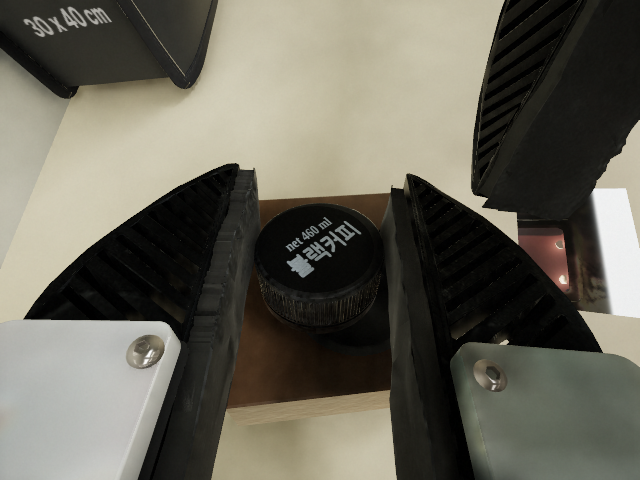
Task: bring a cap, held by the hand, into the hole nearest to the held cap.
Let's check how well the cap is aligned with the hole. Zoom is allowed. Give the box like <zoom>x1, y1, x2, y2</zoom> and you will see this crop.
<zoom>150, 160, 450, 460</zoom>
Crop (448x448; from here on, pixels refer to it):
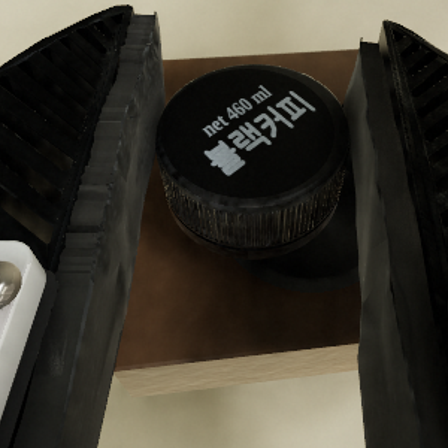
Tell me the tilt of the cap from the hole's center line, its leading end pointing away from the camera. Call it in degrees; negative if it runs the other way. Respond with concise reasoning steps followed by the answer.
If it were straight, the cap would be seen about 32° from end-on
It's seen about 36° from end-on
Its tail end leans 36 - 32 = 4° further from the camera, so its leading end points nearer to the camera
Answer: -4
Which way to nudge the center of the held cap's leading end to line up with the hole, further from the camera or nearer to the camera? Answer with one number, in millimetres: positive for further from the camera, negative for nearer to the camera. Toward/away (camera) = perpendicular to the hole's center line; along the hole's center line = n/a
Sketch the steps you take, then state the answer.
Leading end at [253, 181], hole at [307, 196]
Gap along the axis ≈ 7.2 mm
Pushed straight in, it lands at [252, 197]
Its miss has a component of 9.0 px nearer to the camera
Scale that way ≈ 3.6 px/mm
Offset = 9.0 / 3.6 = 2.5 mm
Answer: 2.5
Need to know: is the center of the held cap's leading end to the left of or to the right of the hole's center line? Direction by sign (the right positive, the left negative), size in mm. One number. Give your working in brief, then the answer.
Leading end at [253, 181], hole at [307, 196]
Gap along the axis ≈ 7.2 mm
Pushed straight in, it lands at [252, 197]
Its miss has a component of 54.8 px to the left
Scale that way ≈ 4.14 px/mm
Offset = 54.8 / 4.14 = 13.2 mm
Answer: -13.2
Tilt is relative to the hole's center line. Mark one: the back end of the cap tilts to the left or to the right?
left
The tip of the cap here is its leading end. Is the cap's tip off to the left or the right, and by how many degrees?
The right, 2°
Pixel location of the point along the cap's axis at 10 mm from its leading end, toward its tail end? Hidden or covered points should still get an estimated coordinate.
[253, 154]
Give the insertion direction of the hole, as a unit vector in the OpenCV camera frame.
[-0.03, 0.62, 0.78]
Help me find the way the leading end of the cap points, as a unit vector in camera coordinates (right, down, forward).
[-0.01, 0.68, 0.73]
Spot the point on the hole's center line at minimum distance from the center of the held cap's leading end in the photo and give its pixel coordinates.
[311, 181]
